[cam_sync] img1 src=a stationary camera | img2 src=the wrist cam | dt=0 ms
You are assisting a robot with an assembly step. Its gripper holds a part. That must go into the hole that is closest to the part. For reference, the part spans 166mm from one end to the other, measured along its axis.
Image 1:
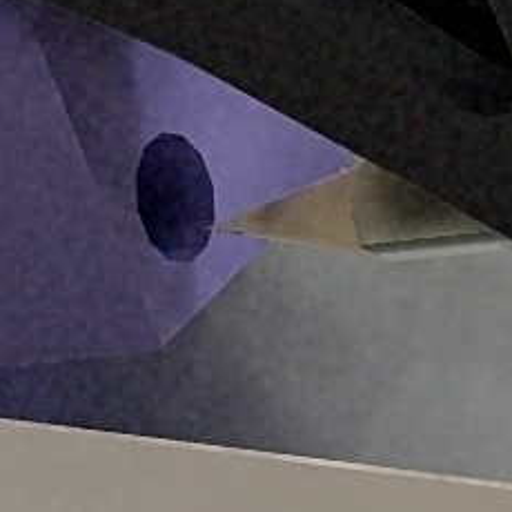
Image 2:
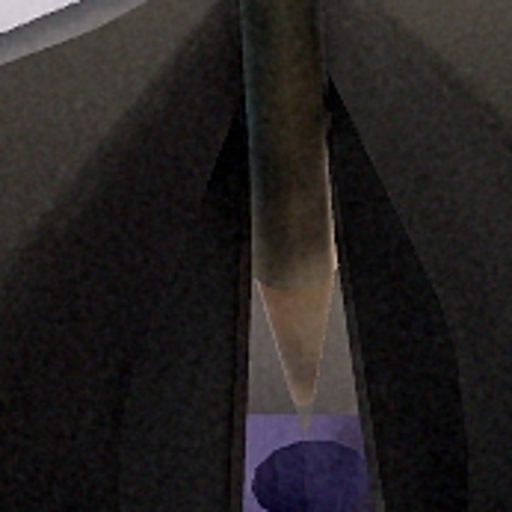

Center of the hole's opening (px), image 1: (176, 197)
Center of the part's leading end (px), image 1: (206, 228)
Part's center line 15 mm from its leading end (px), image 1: (364, 210)
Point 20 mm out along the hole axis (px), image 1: (388, 165)
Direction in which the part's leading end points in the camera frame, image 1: [-0.86, 0.10, 0.50]
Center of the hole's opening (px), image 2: (310, 478)
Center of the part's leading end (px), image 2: (306, 442)
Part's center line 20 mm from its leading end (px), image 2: (293, 227)
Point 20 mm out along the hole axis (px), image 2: (295, 258)
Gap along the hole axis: 1 mm
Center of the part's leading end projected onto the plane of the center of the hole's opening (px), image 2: (307, 453)
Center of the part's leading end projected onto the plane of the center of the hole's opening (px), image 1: (195, 229)

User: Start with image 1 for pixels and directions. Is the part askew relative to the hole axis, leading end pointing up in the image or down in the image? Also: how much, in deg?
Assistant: 1° up

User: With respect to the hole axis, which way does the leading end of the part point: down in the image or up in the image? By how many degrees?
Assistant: 1° up

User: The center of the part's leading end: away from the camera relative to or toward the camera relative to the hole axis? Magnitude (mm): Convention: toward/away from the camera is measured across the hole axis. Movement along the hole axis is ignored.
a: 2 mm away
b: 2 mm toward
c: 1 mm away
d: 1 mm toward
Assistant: a

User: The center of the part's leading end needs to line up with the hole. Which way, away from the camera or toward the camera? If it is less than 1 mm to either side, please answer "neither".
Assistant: Toward

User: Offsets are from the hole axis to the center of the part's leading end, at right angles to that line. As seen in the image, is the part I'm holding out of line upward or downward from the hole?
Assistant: downward

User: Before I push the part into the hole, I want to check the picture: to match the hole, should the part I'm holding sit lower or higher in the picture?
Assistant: higher

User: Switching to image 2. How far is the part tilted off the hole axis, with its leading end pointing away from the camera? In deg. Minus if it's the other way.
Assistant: -1

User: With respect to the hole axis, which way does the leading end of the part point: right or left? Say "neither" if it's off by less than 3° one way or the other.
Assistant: neither
